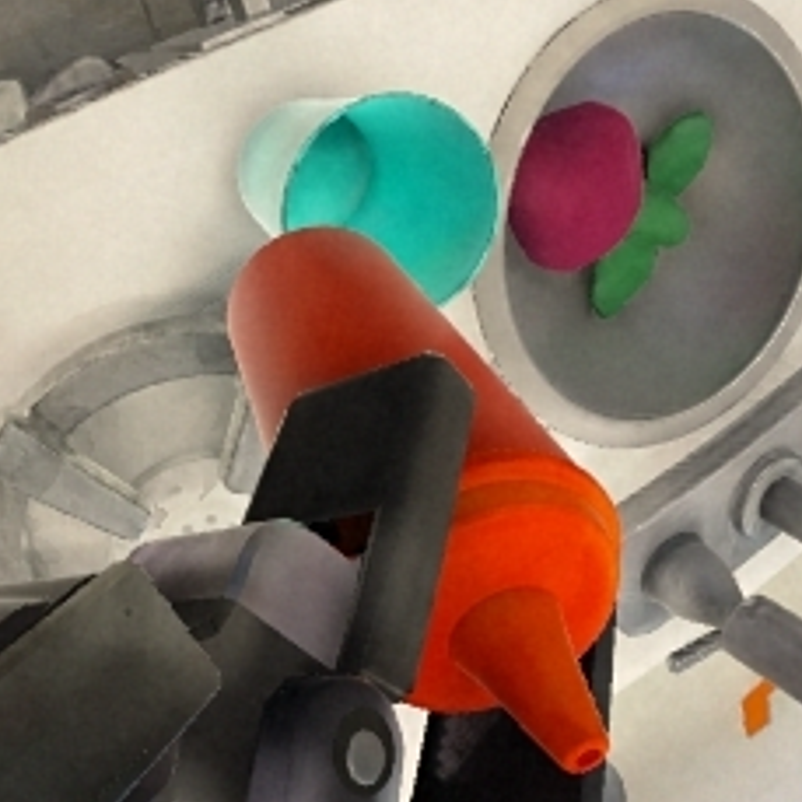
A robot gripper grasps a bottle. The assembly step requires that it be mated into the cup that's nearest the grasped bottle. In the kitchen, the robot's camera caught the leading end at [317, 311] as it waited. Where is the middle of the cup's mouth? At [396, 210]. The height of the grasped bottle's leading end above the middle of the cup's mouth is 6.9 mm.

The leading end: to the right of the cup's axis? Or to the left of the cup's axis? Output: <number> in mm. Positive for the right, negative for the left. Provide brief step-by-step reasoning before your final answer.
Leading end at [317, 311], cup at [396, 210]
Gap along the axis ≈ 6.9 mm
Pushed straight in, it lands at [307, 302]
Its miss has a component of 89.5 px to the left
Scale that way ≈ 4.7 px/mm
Offset = 89.5 / 4.7 = 19.0 mm
Answer: -19.0

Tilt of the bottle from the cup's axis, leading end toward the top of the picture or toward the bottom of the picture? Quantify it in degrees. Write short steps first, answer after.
Leading end at [317, 311]
50 mm back along its center line: [390, 435]
If it were straight, that would be at [420, 406]
The difference has a component of 24.7 px toward the bottom of the picture
At about 6.33 px/mm, that's 24.7 / 6.33 = 3.9 mm
Its back end leans asin(3.9 / 50) = 4° that way, so its leading end points toward the top of the picture
Answer: 4 degrees up

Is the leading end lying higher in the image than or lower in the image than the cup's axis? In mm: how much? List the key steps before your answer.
Leading end at [317, 311], cup at [396, 210]
Gap along the axis ≈ 6.9 mm
Pushed straight in, it lands at [307, 302]
Its miss has a component of 84.2 px toward the bottom of the picture
Scale that way ≈ 4.81 px/mm
Offset = 84.2 / 4.81 = 17.5 mm
Answer: 17.5 mm lower

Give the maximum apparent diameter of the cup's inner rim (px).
225

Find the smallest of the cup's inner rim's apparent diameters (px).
204

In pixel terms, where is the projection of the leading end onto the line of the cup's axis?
[409, 216]
